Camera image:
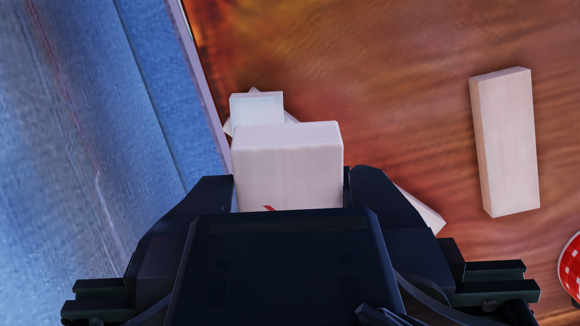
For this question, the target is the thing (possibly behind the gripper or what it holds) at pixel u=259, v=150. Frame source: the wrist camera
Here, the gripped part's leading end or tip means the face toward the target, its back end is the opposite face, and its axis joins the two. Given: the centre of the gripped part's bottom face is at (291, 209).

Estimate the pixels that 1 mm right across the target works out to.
1.8
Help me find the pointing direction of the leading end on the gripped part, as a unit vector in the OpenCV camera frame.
[-0.02, -0.51, 0.86]
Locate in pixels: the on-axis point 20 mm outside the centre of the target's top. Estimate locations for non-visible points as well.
(257, 162)
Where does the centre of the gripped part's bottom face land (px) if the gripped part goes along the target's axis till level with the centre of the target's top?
(285, 119)
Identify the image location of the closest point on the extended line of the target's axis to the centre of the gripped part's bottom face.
(245, 259)
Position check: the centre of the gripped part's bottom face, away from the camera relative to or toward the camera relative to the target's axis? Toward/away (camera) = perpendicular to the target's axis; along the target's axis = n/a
toward
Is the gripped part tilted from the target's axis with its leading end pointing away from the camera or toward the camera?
toward
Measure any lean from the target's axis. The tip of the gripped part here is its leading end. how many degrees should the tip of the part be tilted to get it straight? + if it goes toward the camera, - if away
-11°
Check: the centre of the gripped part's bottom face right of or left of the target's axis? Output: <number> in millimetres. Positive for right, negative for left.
14.1
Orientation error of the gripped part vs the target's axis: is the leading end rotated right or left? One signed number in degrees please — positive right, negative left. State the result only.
-1
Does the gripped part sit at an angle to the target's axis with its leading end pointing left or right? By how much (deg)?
1 degree left
